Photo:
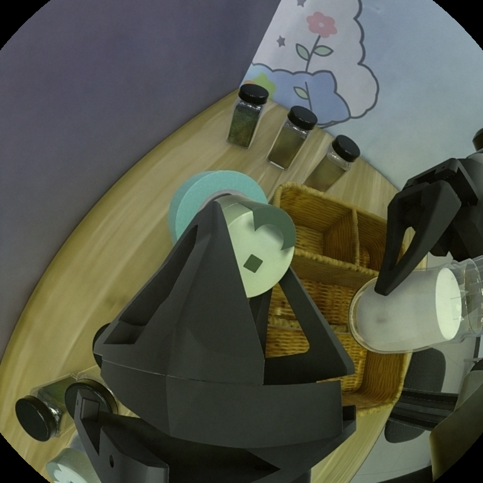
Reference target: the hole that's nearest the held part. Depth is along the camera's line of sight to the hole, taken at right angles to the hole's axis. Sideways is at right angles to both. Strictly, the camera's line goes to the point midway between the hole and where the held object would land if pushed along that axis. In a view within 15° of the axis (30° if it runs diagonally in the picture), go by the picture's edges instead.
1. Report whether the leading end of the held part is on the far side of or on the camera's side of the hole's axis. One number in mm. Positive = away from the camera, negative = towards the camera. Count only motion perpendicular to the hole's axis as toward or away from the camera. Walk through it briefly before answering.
Leading end at (231, 237), hole at (227, 223)
Gap along the axis ≈ 55.6 mm
Pushed straight in, it lands at (200, 219)
Its miss has a component of 25.9 px towards the camera
Scale that way ≈ 1.09 px/mm
Offset = 25.9 / 1.09 = 23.8 mm
=> -23.8
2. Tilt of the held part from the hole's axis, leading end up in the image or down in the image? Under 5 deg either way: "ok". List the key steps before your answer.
Leading end at (231, 237)
20 mm back along its center line: (248, 250)
If it were straight, that would be at (250, 248)
The difference has a component of 2.4 px down in the image
At about 2.01 px/mm, that's 2.4 / 2.01 = 1.2 mm
Its back end leans asin(1.2 / 20) = 3° that way, so its leading end points up in the image
=> ok
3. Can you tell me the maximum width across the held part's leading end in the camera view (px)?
85 px
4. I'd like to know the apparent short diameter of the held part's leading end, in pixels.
73 px
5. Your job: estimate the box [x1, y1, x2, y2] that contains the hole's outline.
[198, 193, 253, 252]
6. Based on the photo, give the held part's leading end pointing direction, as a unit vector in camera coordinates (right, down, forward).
[-0.45, -0.33, 0.83]
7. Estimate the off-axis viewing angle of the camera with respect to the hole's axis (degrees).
29 deg
